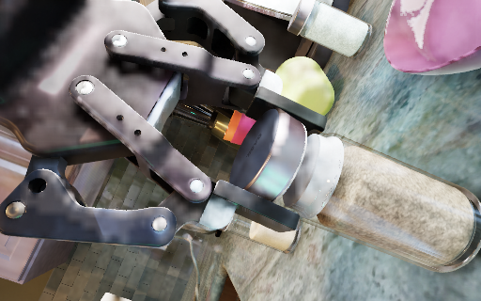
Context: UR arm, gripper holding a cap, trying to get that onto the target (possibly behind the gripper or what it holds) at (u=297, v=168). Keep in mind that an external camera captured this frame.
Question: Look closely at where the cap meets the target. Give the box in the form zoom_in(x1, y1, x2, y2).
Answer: zoom_in(210, 100, 380, 270)
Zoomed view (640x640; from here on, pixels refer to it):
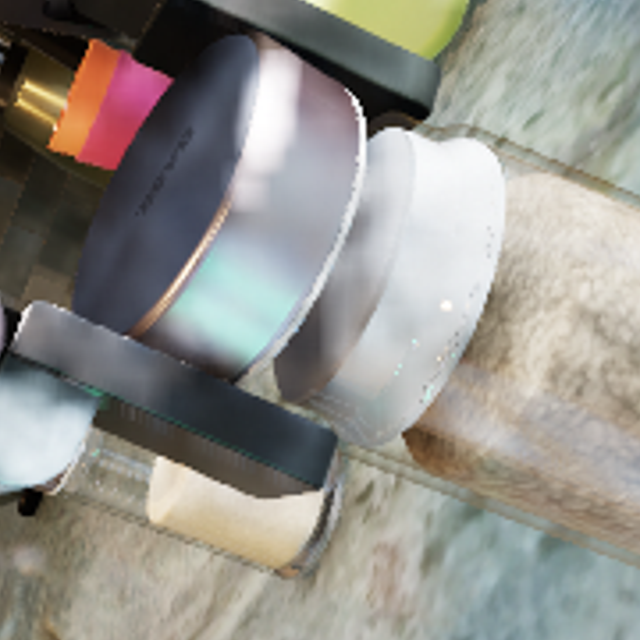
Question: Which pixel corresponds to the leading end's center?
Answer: (253, 242)
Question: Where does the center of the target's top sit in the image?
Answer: (330, 260)
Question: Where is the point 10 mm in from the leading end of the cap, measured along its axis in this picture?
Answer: (186, 208)
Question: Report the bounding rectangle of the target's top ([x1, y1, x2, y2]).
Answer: [260, 111, 415, 413]
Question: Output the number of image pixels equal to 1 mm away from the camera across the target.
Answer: 2.4
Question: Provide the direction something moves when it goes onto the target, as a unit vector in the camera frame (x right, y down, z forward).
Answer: [0.92, 0.37, 0.10]
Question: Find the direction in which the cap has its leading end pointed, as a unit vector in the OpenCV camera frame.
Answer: [0.85, 0.44, 0.28]
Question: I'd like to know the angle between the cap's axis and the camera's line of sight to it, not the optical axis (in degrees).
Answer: 66.1 degrees
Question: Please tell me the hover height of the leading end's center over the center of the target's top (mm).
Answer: 9.3 mm
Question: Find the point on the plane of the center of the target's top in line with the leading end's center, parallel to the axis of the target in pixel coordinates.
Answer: (320, 269)
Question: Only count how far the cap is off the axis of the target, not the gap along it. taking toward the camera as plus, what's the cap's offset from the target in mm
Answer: -2.7 mm
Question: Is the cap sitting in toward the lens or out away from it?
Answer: out
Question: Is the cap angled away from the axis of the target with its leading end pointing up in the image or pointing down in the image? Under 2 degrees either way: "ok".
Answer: down
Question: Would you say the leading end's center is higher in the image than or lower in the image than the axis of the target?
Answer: lower
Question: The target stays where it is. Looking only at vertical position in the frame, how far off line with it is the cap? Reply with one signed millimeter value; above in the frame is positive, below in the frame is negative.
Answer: -1.6 mm
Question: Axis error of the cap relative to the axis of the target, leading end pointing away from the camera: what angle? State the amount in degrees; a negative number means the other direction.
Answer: 10.7
